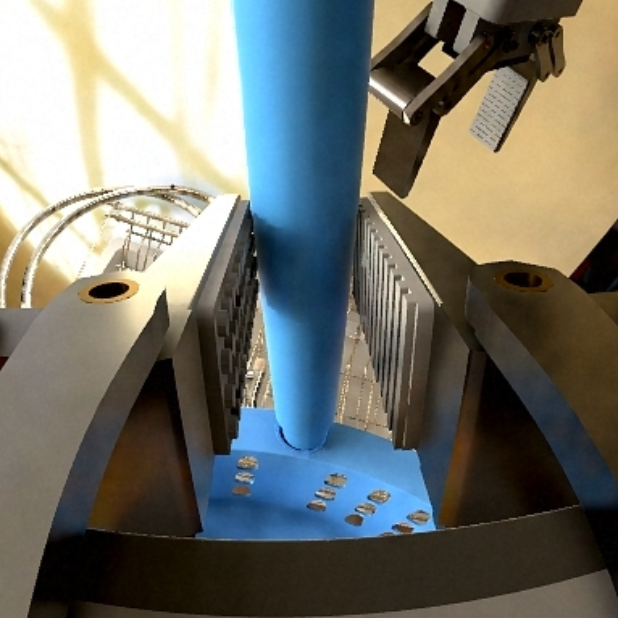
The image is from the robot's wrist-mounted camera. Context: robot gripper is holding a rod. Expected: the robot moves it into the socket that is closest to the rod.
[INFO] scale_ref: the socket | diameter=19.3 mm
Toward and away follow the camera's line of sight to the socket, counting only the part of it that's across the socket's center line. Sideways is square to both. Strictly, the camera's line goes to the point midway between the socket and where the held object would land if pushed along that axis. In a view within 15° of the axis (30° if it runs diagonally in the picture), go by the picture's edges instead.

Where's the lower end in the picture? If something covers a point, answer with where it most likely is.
(305, 429)

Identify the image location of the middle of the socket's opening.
(303, 427)

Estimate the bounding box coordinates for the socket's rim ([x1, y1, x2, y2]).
[279, 404, 328, 450]

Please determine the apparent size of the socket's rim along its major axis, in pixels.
50 px

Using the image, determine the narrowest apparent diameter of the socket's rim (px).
45 px

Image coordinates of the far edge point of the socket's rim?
(313, 407)

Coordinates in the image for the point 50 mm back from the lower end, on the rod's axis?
(305, 368)

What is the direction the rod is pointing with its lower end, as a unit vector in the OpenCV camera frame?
[0.03, 0.69, 0.72]

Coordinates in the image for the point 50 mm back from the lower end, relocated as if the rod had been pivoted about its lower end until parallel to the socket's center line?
(335, 372)

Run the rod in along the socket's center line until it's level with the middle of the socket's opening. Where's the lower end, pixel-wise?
(304, 431)

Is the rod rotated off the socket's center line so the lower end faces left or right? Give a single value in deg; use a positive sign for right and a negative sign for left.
10

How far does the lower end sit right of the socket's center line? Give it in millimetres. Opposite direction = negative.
1.1

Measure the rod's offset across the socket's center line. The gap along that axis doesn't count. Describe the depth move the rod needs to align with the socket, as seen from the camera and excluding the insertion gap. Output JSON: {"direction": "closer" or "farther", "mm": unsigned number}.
{"direction": "farther", "mm": 1.5}

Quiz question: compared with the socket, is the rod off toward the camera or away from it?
Toward it
